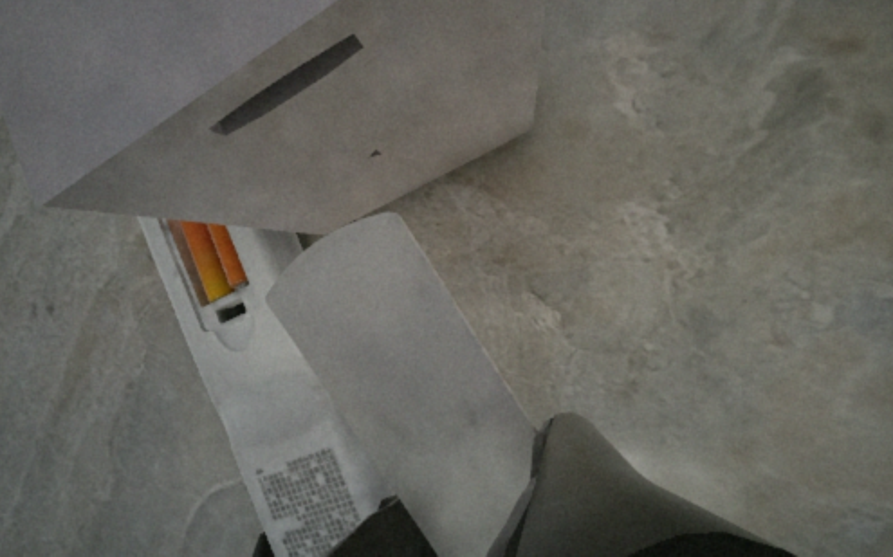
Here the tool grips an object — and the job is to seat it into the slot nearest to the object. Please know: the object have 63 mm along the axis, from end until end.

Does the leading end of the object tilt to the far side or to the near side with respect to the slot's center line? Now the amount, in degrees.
near side, 4.1°
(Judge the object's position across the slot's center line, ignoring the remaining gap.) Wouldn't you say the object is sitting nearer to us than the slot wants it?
No
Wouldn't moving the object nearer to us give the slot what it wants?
Yes
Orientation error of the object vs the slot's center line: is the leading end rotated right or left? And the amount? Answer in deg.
left, 10.8°
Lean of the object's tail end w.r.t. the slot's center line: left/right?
right
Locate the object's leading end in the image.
[318, 242]
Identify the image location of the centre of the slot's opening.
[283, 89]
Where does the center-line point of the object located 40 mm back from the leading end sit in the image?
[464, 463]
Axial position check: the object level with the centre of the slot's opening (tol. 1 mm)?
no
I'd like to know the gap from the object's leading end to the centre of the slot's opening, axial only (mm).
22.5 mm
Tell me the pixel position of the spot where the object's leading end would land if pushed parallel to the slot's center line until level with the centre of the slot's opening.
[262, 105]
